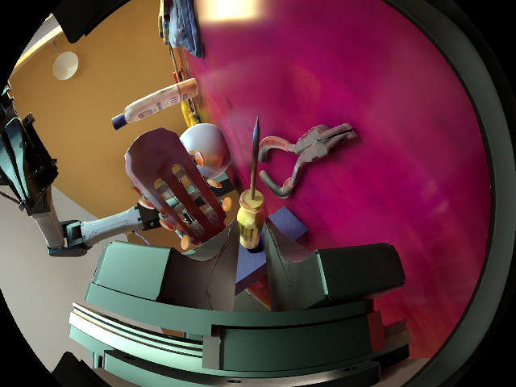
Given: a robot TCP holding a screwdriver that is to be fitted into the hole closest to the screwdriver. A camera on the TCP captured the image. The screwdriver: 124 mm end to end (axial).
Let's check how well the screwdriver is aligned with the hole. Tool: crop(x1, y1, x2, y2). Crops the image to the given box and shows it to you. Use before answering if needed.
crop(200, 180, 300, 280)
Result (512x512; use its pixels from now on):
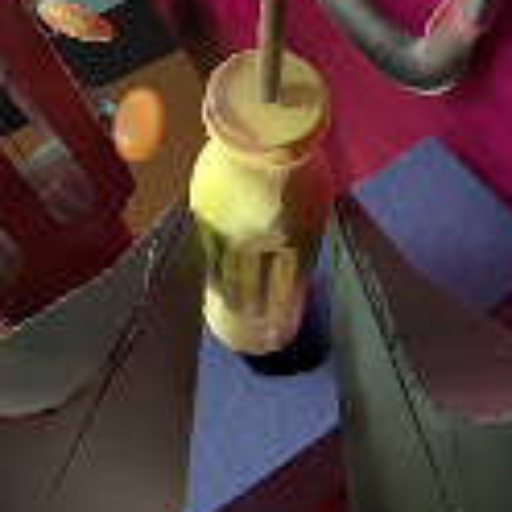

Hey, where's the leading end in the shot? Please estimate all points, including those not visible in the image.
(254, 312)

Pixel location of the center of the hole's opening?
(283, 327)

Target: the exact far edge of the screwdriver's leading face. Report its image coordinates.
(244, 270)

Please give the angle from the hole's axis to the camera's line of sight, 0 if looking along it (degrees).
24°

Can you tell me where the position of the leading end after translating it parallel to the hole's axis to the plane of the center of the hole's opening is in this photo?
(258, 327)

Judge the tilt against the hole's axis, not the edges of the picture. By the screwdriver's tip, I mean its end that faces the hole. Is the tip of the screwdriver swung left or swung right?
It's swung left.

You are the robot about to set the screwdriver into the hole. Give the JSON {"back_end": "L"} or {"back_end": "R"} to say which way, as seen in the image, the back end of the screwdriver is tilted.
{"back_end": "R"}

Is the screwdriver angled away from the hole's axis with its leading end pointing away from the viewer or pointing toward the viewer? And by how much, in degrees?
Away, 3°

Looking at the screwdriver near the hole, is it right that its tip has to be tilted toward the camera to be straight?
Yes
